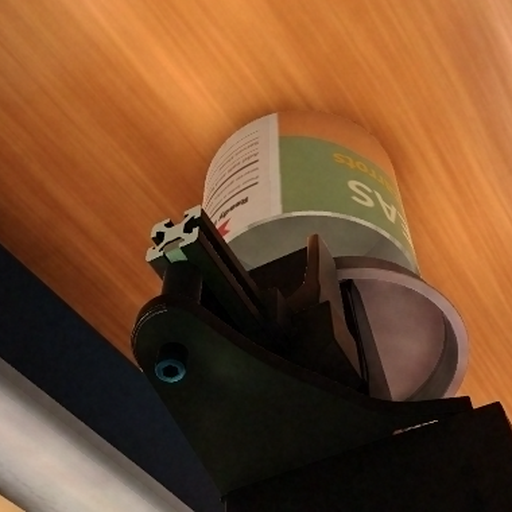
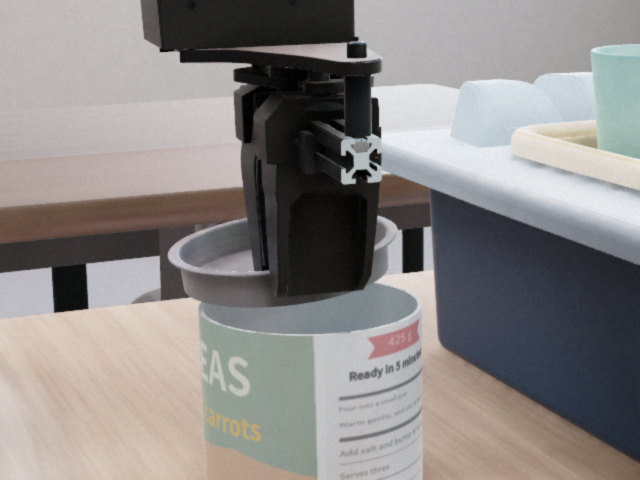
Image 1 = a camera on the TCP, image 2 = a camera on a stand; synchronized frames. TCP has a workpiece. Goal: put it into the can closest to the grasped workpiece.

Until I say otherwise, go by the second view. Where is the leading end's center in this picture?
(286, 275)
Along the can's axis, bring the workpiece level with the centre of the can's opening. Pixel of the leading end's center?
(287, 295)
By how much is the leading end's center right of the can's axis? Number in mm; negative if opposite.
-6
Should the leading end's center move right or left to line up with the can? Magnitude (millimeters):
Right, 6 mm
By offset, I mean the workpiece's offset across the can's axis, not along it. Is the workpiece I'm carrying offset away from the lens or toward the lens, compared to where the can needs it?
It's offset away from the lens.
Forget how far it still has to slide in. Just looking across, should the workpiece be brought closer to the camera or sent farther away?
closer
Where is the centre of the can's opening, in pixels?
(310, 304)
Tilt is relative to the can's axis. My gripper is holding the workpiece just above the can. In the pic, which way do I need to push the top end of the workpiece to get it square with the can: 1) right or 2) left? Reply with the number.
1
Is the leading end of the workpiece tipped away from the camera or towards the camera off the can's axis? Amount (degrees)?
Away, 2°
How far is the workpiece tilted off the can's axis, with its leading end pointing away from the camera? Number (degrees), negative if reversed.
+2
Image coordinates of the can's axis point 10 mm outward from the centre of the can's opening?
(309, 270)
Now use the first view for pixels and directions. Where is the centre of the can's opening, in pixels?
(308, 306)
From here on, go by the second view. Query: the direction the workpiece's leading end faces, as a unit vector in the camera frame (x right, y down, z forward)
[0.10, 0.96, 0.25]
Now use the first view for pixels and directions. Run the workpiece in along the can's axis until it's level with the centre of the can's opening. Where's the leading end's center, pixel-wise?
(338, 330)
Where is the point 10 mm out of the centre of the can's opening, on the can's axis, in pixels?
(309, 331)
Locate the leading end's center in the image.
(339, 345)
